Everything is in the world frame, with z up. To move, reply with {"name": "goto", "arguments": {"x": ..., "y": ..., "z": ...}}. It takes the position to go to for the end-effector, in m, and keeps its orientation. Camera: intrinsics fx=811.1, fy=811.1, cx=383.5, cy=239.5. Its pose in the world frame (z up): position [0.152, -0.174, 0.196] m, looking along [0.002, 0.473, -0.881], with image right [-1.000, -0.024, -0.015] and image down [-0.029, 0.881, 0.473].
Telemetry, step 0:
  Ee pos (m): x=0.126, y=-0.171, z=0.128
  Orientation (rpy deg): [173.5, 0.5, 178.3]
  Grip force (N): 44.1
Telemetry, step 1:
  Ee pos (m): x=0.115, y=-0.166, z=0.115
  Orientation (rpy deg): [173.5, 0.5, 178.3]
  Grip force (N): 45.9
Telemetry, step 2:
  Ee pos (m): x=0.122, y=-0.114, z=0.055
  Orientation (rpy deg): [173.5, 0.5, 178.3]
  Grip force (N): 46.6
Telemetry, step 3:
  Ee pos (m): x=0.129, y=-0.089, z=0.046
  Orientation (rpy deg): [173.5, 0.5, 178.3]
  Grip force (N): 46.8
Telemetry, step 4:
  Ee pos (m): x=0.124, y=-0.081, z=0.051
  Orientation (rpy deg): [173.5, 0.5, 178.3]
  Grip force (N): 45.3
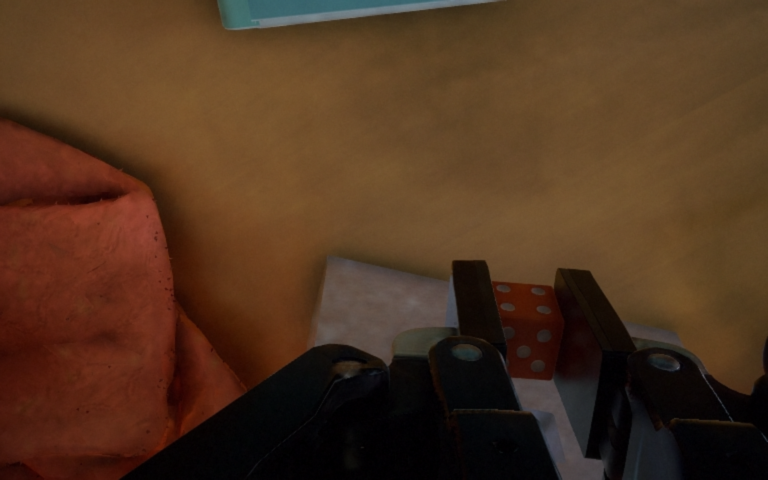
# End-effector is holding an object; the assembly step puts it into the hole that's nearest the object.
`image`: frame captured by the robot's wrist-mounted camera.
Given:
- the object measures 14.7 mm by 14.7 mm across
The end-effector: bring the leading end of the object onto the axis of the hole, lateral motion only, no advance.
{"name": "goto", "arguments": {"x": 0.116, "y": -0.079, "z": 0.053}}
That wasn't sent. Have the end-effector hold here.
{"name": "goto", "arguments": {"x": 0.124, "y": -0.081, "z": 0.051}}
